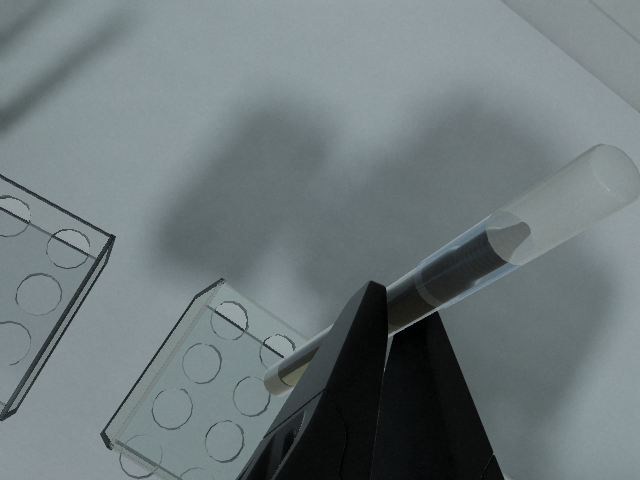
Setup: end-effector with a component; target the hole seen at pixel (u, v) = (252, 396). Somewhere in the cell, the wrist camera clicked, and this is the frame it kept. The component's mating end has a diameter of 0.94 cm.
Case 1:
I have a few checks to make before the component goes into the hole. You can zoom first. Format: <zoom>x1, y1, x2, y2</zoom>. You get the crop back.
<zoom>210, 300, 330, 420</zoom>
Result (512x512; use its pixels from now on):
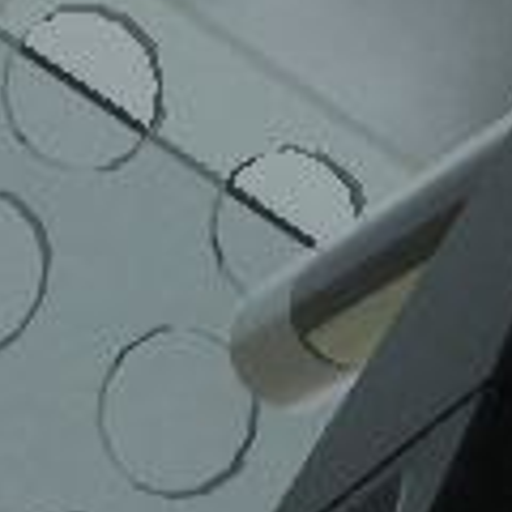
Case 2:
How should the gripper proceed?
Swing the component's back end 12.8 degrees down in the image and 5.2 degrees toward the camera, pivoting on its leading end. Shift the component 4.5 mm down in the image and 5.9 mm toward the camera. Then slide it straight in.
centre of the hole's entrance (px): [181, 410]
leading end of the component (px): [283, 348]
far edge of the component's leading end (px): [344, 352]
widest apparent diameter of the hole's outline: 166 px
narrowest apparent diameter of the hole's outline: 154 px
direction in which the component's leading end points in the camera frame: [-0.42, 0.41, 0.81]
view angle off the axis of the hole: 14.2 degrees
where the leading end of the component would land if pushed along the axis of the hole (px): [262, 349]
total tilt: 13.8 degrees
